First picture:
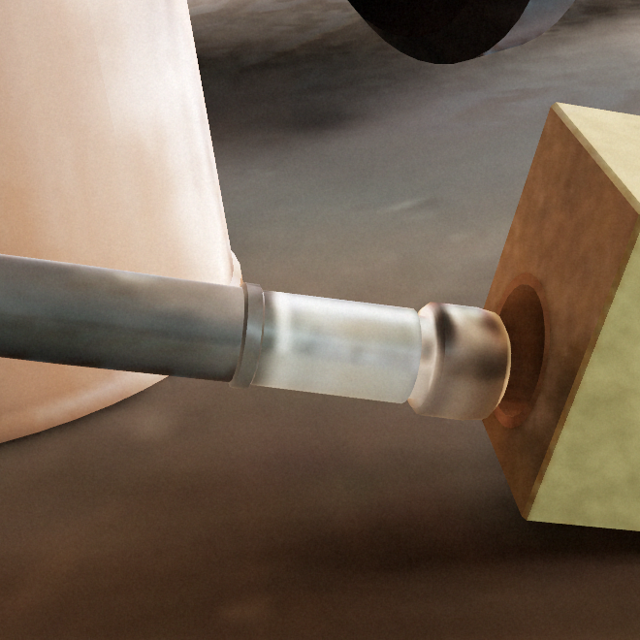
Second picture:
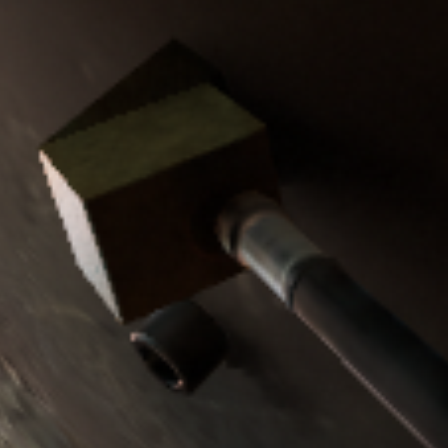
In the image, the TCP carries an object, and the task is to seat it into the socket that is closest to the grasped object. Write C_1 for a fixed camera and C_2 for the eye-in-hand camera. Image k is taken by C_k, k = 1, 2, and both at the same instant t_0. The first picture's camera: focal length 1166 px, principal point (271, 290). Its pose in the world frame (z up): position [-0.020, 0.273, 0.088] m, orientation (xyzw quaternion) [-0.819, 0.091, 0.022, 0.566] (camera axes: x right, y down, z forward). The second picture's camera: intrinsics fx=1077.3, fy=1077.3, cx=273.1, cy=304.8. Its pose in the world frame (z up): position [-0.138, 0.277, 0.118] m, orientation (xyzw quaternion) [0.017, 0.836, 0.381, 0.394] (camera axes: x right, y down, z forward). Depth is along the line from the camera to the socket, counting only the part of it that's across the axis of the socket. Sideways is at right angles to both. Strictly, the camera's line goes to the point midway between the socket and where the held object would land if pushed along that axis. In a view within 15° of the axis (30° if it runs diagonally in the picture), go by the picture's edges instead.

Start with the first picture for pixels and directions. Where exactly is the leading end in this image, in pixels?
(494, 366)
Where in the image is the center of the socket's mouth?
(516, 350)
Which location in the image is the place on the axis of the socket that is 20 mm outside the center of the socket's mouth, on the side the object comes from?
(354, 329)
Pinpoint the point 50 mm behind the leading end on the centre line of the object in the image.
(74, 314)
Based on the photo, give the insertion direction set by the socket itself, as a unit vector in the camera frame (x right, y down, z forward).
[0.98, 0.13, 0.18]
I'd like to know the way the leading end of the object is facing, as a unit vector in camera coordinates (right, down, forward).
[0.98, 0.13, 0.18]
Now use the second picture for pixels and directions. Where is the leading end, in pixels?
(243, 219)
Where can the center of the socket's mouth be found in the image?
(226, 220)
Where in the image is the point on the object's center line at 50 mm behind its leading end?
(374, 343)
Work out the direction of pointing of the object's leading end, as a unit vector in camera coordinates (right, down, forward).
[-0.45, -0.46, 0.77]
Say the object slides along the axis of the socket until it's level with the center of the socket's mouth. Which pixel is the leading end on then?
(240, 216)
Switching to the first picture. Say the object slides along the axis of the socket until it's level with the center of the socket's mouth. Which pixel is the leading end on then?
(508, 368)
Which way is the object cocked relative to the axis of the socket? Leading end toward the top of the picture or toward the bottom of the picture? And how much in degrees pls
0°
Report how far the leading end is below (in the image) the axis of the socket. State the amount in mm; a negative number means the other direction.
2.3
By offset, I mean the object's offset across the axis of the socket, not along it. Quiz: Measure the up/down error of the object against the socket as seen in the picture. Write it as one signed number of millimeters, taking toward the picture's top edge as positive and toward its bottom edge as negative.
-2.3 mm
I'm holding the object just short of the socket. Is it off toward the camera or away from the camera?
It's off away from the camera.
